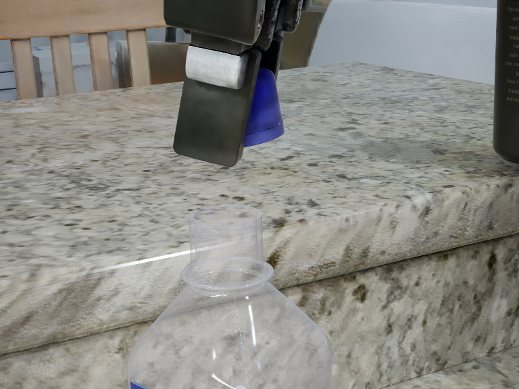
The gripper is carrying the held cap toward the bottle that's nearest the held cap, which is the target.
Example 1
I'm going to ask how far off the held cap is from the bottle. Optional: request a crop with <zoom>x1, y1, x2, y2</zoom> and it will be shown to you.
<zoom>150, 50, 360, 260</zoom>
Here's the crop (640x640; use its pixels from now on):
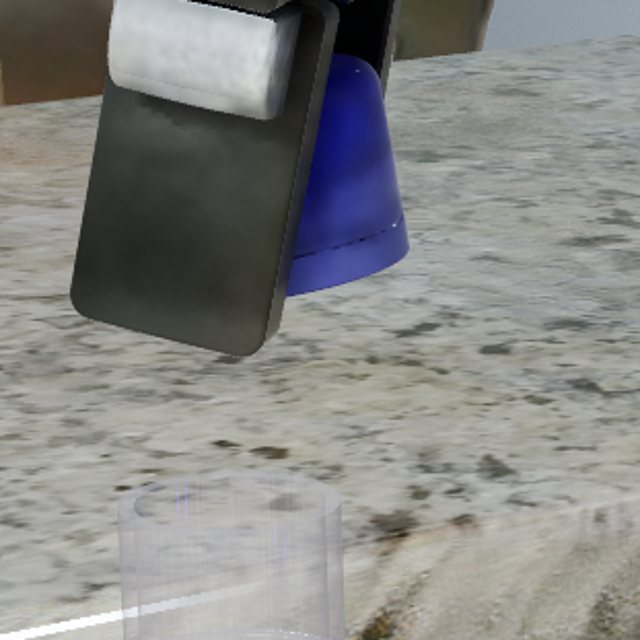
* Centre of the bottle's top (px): (229, 502)
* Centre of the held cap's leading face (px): (270, 273)
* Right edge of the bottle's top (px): (342, 498)
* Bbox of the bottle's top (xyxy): [117, 471, 340, 534]
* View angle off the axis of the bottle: 74°
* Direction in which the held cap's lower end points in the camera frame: [0.16, 0.96, 0.24]
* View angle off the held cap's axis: 79°
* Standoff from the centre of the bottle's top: 26.2 mm
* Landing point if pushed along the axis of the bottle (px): (278, 501)

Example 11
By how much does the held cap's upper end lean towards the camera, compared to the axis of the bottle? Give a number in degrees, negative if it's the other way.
-1
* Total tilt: 8°
